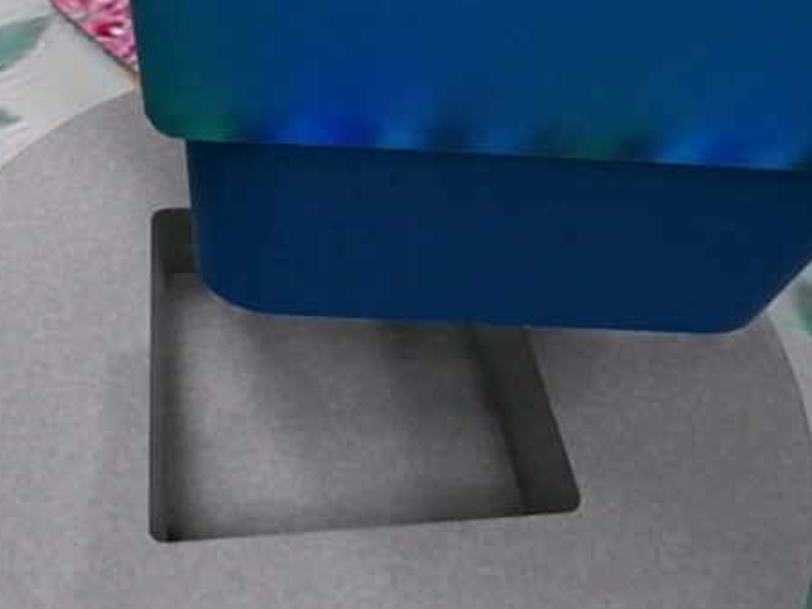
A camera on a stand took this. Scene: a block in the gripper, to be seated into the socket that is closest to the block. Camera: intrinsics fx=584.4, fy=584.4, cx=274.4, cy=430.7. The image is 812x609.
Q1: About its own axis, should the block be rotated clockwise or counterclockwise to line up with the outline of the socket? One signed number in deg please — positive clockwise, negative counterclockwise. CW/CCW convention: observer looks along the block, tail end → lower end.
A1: -7
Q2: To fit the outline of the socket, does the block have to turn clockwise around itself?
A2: No
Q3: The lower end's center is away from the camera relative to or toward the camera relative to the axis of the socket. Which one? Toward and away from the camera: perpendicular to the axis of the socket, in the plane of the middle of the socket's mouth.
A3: Away
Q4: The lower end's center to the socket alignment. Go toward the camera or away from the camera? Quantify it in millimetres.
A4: 11 mm toward
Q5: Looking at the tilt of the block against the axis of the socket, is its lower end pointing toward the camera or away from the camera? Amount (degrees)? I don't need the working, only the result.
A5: 9° toward
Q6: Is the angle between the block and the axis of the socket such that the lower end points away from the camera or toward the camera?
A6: Toward
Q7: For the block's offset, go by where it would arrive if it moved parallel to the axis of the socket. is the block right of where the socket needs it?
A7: yes
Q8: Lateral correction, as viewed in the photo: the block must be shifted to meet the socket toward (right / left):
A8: Left
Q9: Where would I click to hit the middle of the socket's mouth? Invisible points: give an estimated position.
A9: (342, 340)
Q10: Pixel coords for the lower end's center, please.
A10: (446, 158)
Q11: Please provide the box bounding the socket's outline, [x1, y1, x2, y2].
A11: [148, 192, 585, 545]
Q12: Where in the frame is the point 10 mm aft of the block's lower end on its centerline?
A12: (472, 72)
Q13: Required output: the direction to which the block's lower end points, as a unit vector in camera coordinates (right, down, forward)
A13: [-0.04, 0.57, 0.82]
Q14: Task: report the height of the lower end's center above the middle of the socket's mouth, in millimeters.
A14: 28
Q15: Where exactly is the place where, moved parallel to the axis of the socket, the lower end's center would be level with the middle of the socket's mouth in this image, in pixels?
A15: (399, 297)
